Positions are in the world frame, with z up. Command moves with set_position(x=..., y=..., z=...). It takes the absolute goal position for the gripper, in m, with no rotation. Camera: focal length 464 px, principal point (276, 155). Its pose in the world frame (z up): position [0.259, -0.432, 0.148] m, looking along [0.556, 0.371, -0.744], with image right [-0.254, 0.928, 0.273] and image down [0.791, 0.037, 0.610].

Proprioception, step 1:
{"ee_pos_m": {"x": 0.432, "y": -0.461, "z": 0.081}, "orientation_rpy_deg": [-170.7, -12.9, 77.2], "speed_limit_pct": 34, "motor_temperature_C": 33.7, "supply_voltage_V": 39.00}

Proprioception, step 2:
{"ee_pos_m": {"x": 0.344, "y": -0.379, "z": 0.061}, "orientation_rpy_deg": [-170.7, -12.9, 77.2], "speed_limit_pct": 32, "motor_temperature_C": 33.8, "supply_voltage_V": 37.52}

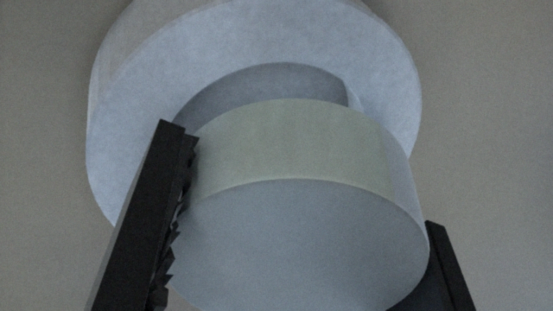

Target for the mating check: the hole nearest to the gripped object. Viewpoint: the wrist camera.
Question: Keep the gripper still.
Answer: set_position(x=0.344, y=-0.379, z=0.061)

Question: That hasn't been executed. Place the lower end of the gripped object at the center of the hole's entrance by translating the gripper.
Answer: set_position(x=0.348, y=-0.380, z=0.041)

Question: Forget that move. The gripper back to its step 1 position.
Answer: set_position(x=0.432, y=-0.461, z=0.081)
